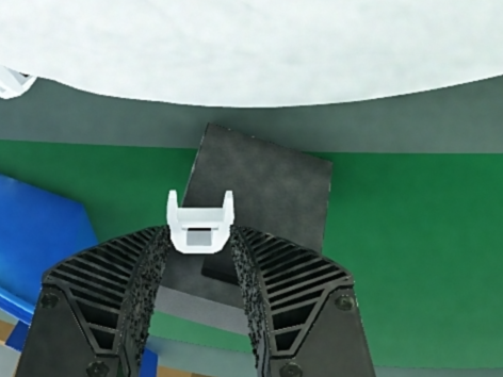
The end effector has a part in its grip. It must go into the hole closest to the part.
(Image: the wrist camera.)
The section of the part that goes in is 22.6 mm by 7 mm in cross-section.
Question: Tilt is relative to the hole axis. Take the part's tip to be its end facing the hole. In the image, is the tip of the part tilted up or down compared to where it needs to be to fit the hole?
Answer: down

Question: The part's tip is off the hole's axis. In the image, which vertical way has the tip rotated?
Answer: Down

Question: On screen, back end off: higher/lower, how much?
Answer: Higher, 14°

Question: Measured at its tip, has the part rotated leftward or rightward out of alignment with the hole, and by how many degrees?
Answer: Rightward, 8°

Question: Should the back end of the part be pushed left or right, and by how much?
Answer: Right, 8°

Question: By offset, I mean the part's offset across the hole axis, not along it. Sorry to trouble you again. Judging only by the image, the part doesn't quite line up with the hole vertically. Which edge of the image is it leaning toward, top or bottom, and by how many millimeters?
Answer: Top, 8.9 mm

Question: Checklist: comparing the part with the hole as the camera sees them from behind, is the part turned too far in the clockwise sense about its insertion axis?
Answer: No

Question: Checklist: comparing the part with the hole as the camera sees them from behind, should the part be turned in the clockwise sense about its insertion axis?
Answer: Yes

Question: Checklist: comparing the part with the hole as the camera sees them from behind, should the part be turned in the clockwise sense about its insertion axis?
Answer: Yes

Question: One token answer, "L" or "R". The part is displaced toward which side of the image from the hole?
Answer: L

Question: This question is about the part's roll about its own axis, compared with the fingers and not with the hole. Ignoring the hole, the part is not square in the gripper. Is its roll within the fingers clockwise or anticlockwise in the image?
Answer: Anticlockwise

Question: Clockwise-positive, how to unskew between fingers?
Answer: +2°

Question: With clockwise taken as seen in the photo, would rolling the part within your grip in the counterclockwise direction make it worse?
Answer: Yes
